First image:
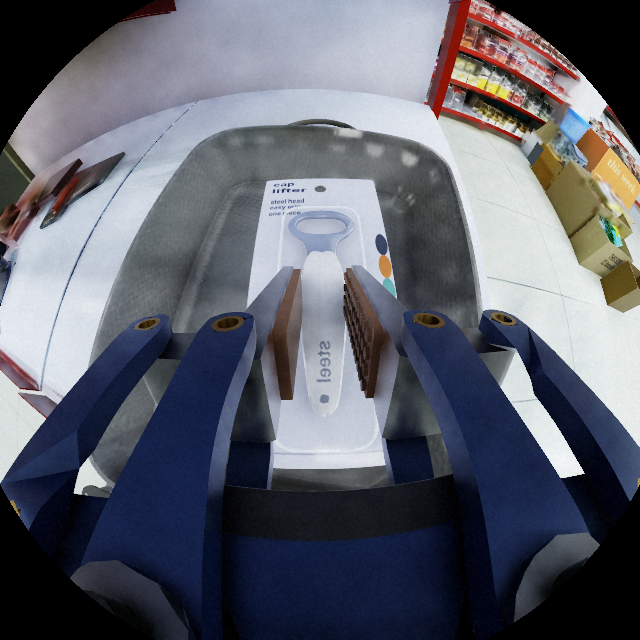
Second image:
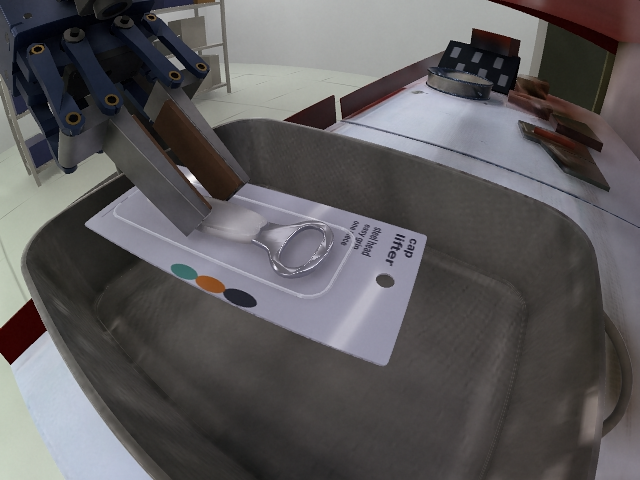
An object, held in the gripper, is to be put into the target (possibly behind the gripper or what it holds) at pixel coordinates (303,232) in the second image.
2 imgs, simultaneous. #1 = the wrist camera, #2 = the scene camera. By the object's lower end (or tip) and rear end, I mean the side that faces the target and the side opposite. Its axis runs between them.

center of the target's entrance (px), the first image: (281, 255)
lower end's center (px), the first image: (322, 285)
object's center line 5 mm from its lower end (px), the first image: (322, 280)
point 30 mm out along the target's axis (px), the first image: (273, 219)
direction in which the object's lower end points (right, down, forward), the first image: [0.00, 0.35, 0.94]
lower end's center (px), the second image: (234, 229)
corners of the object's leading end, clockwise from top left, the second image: (84, 225), (169, 164), (427, 237), (386, 368)
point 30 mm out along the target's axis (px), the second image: (302, 177)
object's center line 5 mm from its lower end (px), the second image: (233, 221)
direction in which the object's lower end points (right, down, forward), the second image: [-0.04, 0.75, 0.66]
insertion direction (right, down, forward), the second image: [-0.01, 0.76, 0.65]
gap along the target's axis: 0.93 cm
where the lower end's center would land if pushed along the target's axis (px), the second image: (237, 245)
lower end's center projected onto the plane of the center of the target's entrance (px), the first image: (322, 294)

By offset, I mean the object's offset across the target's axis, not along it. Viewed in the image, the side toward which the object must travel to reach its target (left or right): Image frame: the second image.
Right

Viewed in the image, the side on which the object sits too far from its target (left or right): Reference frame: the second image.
Left

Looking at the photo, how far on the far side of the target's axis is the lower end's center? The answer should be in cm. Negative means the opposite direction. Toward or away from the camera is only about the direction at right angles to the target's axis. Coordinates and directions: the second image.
-0.39

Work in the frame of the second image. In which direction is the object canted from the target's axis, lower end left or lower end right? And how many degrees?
left, 1°

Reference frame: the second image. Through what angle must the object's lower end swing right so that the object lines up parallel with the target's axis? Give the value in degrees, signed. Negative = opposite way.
1

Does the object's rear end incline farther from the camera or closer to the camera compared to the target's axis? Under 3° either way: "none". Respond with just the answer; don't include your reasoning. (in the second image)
none

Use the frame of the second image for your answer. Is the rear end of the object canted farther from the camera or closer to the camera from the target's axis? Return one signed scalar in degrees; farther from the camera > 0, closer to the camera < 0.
-1
